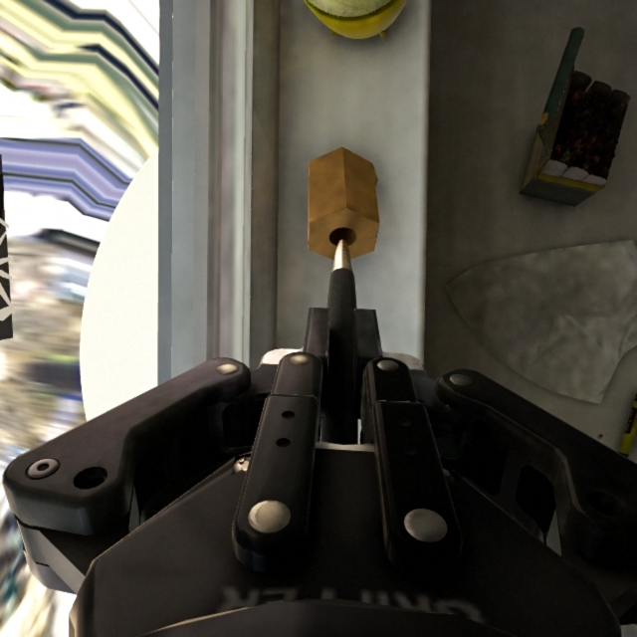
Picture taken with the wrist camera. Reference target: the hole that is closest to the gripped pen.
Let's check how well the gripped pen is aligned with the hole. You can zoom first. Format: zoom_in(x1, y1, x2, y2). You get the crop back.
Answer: zoom_in(270, 210, 380, 320)
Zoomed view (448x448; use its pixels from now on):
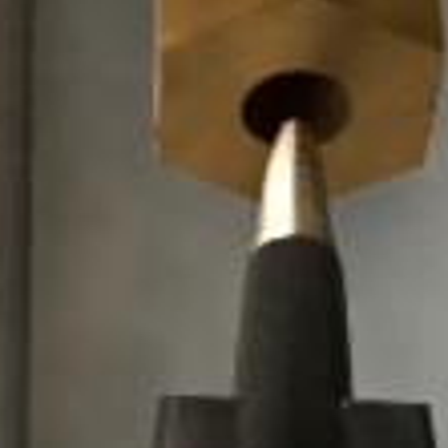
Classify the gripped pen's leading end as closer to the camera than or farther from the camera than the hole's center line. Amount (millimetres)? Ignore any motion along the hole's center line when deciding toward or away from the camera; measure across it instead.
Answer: Closer, 1.8 mm
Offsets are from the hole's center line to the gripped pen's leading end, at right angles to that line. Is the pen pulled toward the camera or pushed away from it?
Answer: pulled
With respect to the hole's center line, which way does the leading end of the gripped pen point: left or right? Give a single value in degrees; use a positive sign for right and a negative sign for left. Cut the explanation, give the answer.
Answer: 3
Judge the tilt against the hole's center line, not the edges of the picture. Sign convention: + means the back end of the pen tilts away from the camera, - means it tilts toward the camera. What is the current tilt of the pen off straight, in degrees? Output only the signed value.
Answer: -10
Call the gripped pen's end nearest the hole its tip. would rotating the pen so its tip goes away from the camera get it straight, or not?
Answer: no
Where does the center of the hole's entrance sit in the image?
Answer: (296, 110)
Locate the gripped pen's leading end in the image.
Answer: (295, 131)
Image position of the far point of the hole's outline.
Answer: (299, 148)
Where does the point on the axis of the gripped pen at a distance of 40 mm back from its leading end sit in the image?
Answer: (291, 386)
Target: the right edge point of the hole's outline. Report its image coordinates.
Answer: (352, 106)
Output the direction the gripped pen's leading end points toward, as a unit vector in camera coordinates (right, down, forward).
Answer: [0.04, -0.71, 0.70]
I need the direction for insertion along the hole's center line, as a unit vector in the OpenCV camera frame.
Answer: [-0.02, -0.82, 0.57]
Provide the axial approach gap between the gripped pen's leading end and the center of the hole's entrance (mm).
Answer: 4.7 mm
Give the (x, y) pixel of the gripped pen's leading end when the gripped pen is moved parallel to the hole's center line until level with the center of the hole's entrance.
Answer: (293, 99)
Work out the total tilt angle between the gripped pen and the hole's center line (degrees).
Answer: 10°
